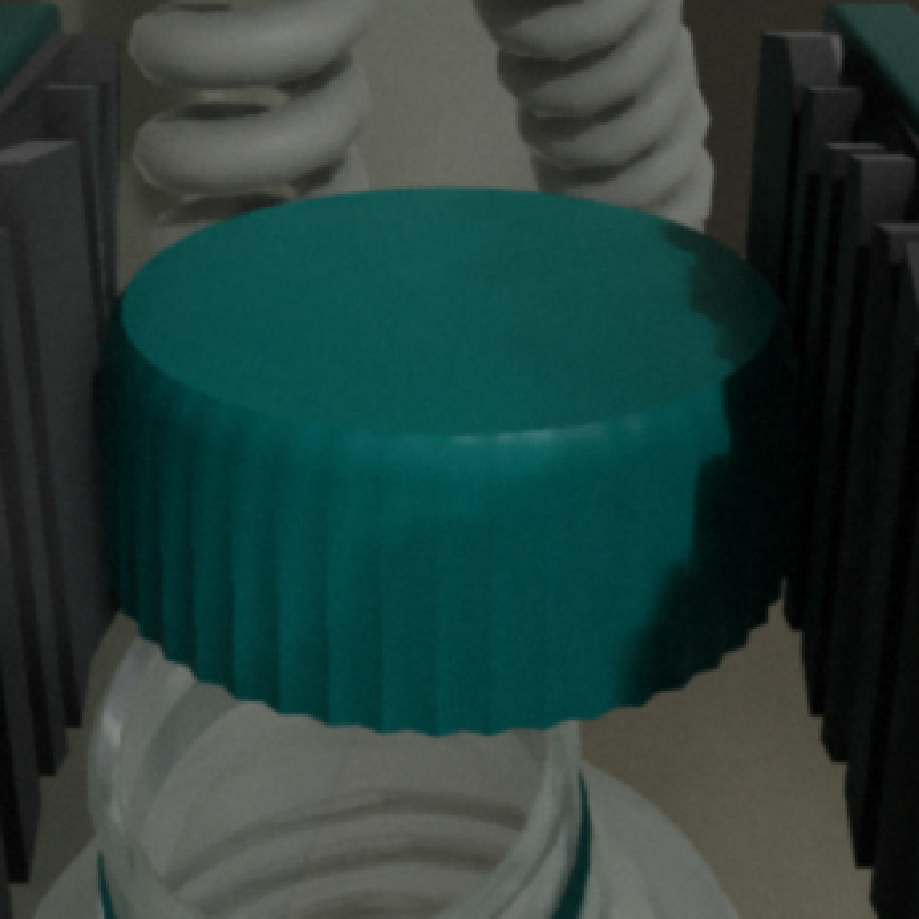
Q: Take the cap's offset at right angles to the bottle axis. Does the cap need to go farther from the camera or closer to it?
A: Farther from the camera, by 2 mm.
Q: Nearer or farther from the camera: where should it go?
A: farther
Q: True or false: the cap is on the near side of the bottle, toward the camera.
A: True
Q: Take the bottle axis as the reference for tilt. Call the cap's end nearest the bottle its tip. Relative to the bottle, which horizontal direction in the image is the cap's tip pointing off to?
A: Left
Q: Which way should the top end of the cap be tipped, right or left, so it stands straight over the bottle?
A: It should be tipped left.
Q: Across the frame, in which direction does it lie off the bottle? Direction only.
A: right
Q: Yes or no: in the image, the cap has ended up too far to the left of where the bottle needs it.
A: No
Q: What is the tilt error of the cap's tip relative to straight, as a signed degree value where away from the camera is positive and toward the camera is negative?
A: -22°
